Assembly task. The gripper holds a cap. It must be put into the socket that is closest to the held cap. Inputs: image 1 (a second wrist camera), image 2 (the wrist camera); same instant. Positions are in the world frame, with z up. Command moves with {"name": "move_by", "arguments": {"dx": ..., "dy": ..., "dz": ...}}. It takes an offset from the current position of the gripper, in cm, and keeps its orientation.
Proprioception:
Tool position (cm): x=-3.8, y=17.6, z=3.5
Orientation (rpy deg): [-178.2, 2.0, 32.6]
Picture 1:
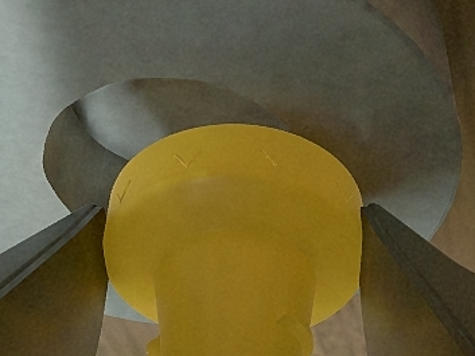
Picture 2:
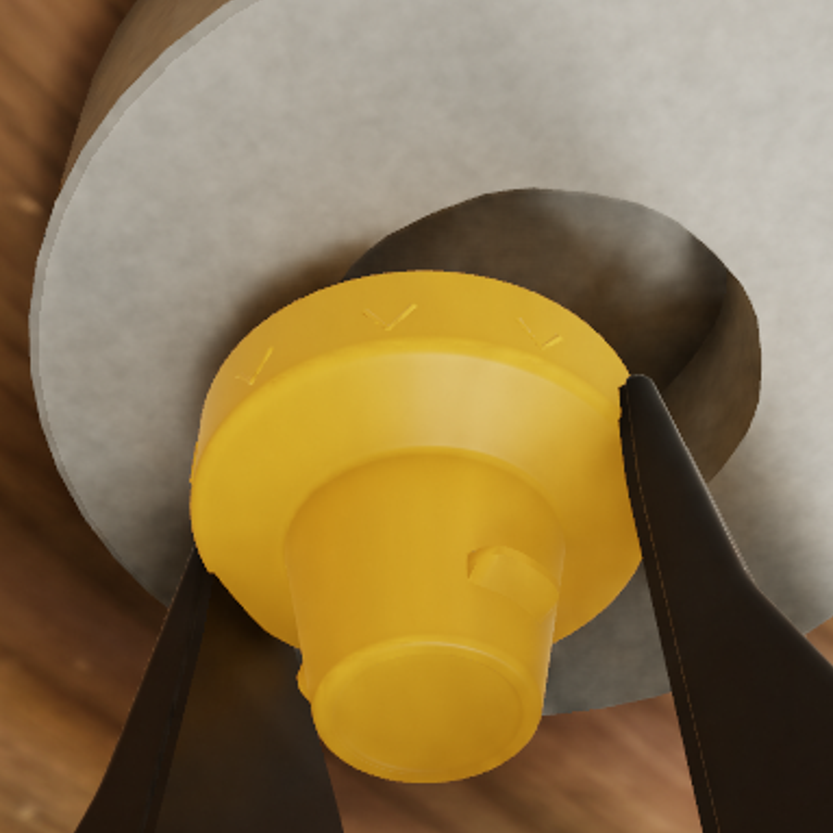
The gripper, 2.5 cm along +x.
{"name": "move_by", "arguments": {"dx": 2.5, "dy": 0.0, "dz": 0.0}}

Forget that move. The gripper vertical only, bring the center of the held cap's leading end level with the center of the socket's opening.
{"name": "move_by", "arguments": {"dx": 0.0, "dy": 0.0, "dz": -0.6}}

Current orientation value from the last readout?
[-178.2, 2.0, 32.6]
